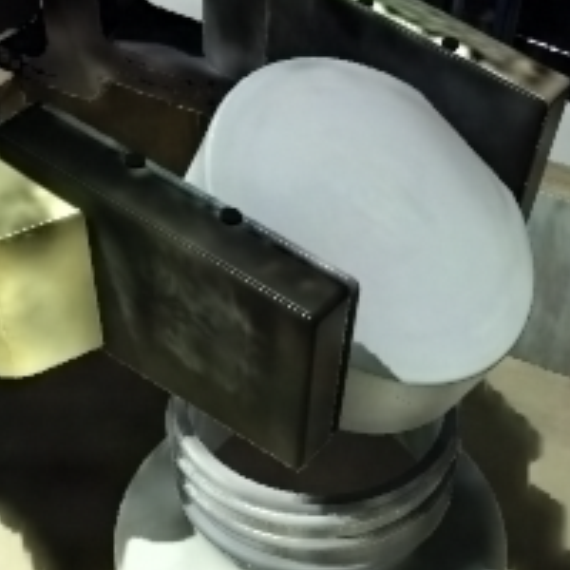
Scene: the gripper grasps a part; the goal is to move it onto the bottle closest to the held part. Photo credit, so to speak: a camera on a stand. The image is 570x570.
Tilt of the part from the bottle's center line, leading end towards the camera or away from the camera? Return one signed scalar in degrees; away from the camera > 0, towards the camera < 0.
16
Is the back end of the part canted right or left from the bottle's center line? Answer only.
Right
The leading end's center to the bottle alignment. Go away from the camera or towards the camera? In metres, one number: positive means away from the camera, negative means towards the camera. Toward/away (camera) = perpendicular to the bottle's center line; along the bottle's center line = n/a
-0.008
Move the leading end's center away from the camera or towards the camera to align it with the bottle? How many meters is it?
0.008 m towards
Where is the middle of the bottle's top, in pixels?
(319, 398)
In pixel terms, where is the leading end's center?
(339, 277)
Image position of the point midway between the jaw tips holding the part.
(453, 275)
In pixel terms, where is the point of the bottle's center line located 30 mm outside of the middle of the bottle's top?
(325, 166)
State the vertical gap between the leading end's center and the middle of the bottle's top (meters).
0.011
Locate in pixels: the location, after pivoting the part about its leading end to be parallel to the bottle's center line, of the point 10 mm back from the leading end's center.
(343, 199)
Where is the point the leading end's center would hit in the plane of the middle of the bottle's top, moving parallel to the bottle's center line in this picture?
(336, 351)
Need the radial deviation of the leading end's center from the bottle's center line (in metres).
0.009
